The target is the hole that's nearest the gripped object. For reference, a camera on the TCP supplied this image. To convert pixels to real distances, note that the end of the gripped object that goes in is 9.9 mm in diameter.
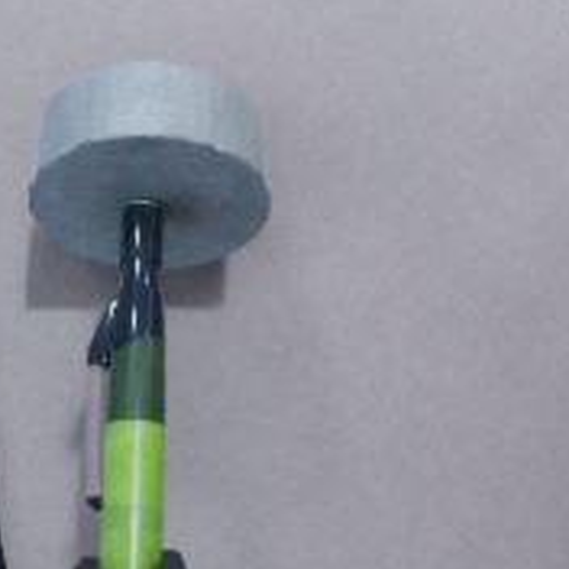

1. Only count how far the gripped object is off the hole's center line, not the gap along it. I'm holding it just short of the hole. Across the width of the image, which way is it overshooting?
To the left.
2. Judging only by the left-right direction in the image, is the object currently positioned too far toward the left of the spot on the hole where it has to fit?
Yes
